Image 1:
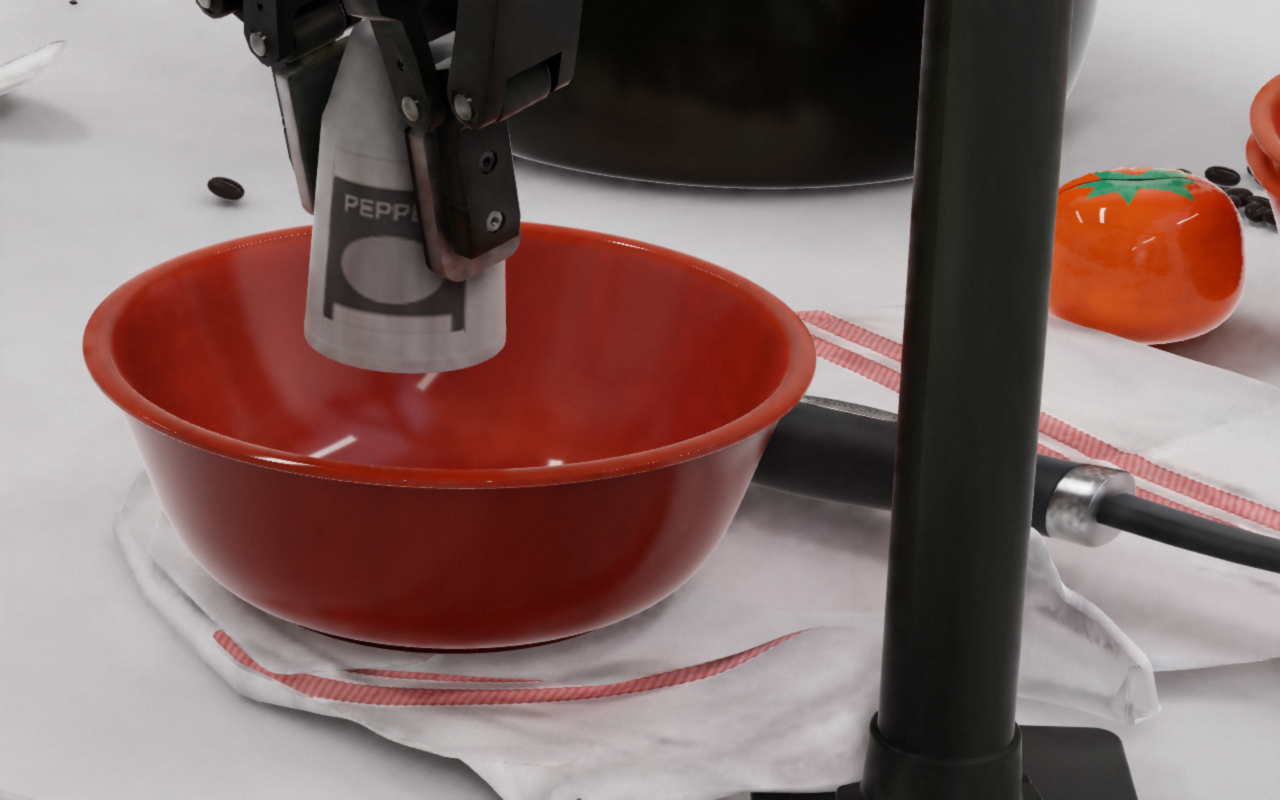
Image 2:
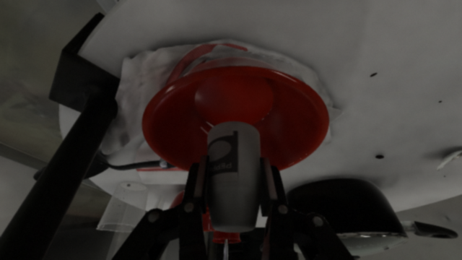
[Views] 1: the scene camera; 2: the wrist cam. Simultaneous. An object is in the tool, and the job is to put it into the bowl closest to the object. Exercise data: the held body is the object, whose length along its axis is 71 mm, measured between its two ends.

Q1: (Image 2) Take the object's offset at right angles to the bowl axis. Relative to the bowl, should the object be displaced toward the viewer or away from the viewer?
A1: Away from the viewer
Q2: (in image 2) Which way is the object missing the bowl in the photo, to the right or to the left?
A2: It's missing it to the left.
